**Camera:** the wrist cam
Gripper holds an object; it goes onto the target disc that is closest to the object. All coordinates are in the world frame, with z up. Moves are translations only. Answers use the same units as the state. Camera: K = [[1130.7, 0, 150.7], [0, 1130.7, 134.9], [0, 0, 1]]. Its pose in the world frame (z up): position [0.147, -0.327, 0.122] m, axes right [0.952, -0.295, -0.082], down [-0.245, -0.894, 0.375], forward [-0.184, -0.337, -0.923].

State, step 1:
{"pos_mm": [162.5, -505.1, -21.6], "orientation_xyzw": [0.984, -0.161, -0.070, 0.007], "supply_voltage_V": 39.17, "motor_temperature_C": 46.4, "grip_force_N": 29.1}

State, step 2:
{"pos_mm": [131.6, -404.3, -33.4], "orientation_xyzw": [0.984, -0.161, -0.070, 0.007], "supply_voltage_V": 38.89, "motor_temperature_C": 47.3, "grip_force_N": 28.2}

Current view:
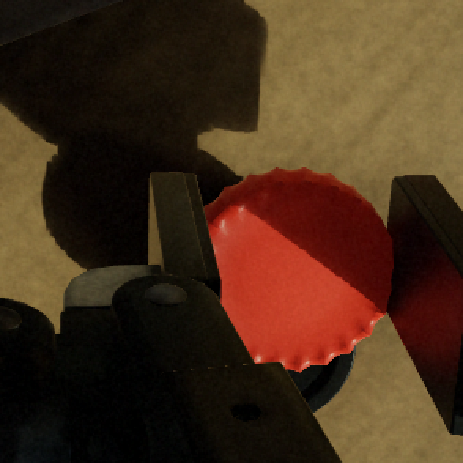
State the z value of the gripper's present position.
-33.4

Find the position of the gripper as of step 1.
[162.5, -505.1, -21.6]

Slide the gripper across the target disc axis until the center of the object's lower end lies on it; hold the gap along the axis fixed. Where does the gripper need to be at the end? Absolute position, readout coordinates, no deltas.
[122.8, -420.7, -33.4]
